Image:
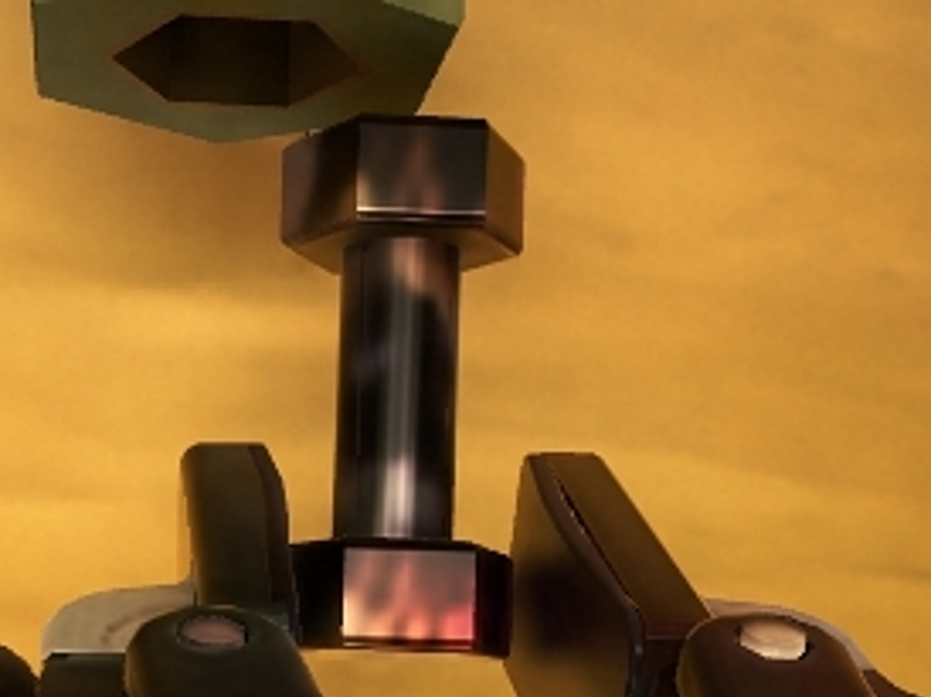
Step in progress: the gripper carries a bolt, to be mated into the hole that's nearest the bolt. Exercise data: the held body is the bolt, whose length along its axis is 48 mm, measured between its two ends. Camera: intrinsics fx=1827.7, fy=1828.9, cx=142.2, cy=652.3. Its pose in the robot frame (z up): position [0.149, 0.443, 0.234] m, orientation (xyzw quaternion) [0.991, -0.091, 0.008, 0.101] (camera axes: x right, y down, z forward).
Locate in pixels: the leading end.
[404, 142]
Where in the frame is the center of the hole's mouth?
[237, 63]
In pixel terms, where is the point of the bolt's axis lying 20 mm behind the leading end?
[397, 354]
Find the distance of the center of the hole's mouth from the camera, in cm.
18.0 cm
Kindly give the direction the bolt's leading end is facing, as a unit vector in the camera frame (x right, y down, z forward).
[0.04, -1.00, 0.05]
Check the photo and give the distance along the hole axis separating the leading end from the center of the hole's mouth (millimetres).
6.7
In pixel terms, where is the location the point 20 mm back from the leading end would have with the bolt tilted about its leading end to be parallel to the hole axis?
[398, 353]
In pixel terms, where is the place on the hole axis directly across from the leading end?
[234, 133]
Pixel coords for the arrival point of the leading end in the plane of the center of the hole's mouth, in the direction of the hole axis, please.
[406, 72]
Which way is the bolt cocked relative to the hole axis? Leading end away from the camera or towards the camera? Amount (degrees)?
1° towards
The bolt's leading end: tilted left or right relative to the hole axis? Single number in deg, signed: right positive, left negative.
0
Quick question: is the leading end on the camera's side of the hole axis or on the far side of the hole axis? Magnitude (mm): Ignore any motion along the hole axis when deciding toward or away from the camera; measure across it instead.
1.8 mm to the far side
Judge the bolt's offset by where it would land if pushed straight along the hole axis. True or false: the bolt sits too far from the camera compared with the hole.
True
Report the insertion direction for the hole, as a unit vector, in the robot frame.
[0.22, 0.94, -0.27]
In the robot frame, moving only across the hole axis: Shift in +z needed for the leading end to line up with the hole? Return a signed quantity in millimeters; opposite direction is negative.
-0.3
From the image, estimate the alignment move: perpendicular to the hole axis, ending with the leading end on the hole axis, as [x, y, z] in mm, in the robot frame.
[-15.6, 3.6, -0.3]
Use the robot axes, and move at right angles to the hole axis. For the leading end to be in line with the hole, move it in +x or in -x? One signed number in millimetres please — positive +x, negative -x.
-15.6
